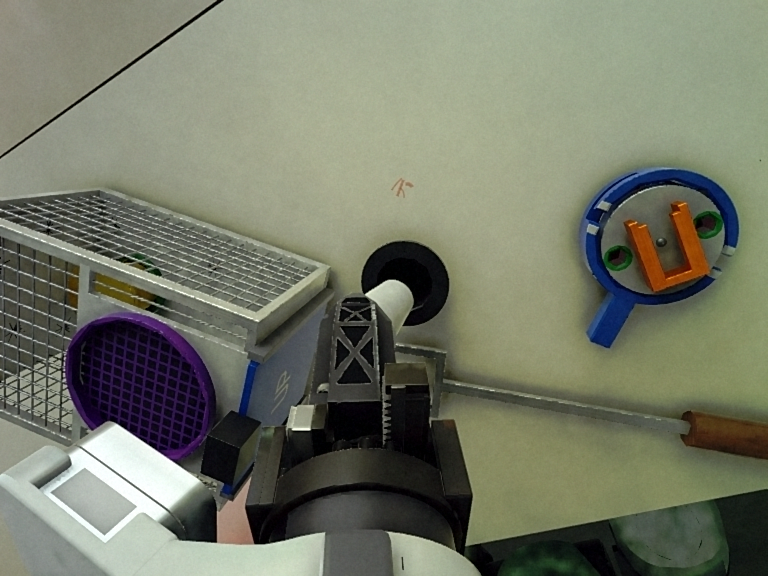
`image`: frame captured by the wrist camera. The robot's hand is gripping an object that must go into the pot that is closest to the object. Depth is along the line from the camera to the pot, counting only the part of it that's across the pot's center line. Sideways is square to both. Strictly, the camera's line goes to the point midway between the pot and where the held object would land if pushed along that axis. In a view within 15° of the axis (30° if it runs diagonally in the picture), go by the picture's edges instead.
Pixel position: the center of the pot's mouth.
(404, 284)

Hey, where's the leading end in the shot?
(396, 296)

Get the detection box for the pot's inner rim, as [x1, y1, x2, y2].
[377, 258, 431, 310]

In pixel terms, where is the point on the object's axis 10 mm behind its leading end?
(387, 306)

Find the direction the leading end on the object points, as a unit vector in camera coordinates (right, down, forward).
[0.47, -0.47, 0.75]

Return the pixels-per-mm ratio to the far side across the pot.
1.7

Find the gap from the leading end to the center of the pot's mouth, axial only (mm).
15

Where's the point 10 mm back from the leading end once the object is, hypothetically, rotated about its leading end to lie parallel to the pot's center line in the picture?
(392, 302)

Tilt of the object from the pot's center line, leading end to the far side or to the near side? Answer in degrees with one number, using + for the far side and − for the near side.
-20

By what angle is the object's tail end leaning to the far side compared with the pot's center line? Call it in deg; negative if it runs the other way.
20

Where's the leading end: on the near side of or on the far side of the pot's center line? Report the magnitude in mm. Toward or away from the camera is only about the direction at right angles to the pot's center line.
3 mm to the far side

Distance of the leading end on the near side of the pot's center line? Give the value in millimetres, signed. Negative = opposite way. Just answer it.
-3

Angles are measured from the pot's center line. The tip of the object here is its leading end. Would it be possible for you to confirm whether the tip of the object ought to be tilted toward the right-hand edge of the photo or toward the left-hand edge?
It ought to be tilted toward the left-hand edge.

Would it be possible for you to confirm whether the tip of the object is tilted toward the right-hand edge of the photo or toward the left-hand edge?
It is tilted toward the right-hand edge.
